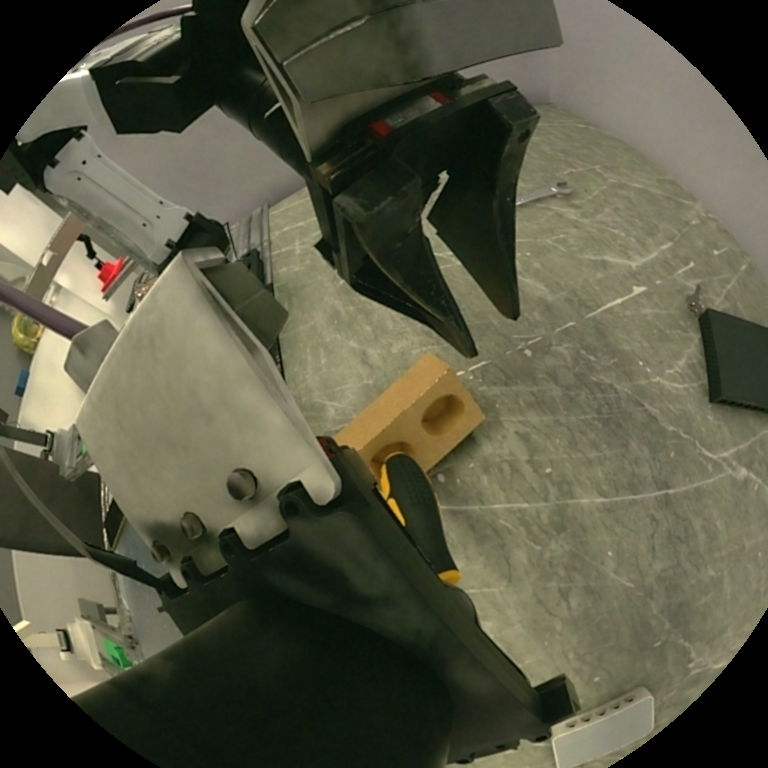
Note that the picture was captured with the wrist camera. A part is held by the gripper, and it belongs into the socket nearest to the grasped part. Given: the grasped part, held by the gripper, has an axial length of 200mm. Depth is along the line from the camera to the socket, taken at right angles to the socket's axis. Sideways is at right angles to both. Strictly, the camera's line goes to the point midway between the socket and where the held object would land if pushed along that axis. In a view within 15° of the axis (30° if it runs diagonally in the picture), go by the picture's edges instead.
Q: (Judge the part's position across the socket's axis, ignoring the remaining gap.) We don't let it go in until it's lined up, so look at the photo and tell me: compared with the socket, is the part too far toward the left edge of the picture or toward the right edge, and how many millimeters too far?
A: Toward the right edge, 2.0 mm
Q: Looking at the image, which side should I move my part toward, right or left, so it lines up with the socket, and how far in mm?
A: Left, 2.0 mm
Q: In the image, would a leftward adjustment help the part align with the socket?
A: Yes
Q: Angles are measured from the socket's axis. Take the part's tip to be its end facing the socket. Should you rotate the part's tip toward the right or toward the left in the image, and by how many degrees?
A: Toward the left, 8°
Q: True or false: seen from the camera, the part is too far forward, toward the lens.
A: True
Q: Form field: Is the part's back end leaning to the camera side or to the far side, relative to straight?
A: The back end leans 3° to the far side.
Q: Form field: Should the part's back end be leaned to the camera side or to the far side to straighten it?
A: The back end should be leaned 3° to the camera side.
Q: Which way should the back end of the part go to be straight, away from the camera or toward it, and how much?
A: Toward the camera, 3 degrees.
